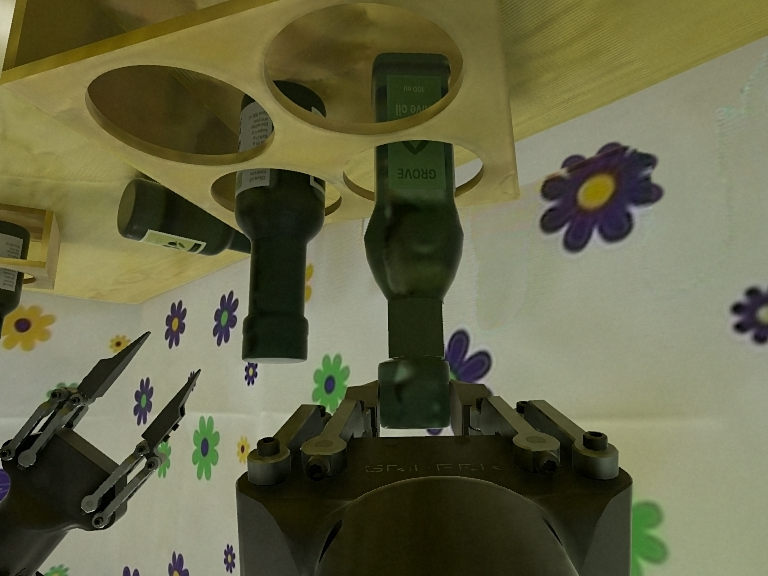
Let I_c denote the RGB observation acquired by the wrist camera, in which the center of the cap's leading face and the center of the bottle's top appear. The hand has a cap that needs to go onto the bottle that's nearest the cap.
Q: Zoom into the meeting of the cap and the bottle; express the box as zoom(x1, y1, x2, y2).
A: zoom(360, 330, 470, 440)
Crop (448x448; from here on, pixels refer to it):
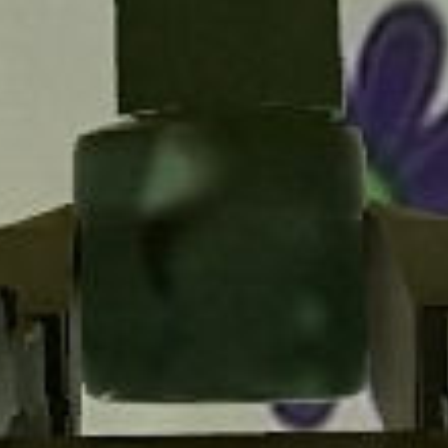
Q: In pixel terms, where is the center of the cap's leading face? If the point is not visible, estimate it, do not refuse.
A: [217, 126]
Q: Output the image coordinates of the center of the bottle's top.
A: [233, 116]
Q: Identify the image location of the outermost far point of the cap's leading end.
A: [218, 137]
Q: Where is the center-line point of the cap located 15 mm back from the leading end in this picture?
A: [221, 266]
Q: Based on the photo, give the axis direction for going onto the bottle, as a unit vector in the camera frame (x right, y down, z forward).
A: [-0.01, -0.97, 0.24]
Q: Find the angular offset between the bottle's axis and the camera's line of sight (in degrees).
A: 84.2
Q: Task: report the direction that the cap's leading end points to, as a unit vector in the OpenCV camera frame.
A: [-0.02, -0.97, 0.23]
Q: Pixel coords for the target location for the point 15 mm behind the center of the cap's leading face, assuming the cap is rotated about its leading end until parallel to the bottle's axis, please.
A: [221, 266]
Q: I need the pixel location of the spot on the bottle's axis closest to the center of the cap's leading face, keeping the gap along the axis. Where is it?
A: [233, 127]
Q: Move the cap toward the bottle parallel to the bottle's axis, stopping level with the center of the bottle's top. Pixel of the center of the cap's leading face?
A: [216, 115]
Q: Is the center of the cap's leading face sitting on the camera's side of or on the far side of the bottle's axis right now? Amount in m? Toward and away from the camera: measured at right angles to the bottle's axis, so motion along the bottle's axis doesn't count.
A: Unclear from this view: probably between 0.0160 m to the camera's side and 0.0030 m to the far side. I'd look again from closer, or from another side.
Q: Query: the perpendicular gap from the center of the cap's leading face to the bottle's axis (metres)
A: 0.0027
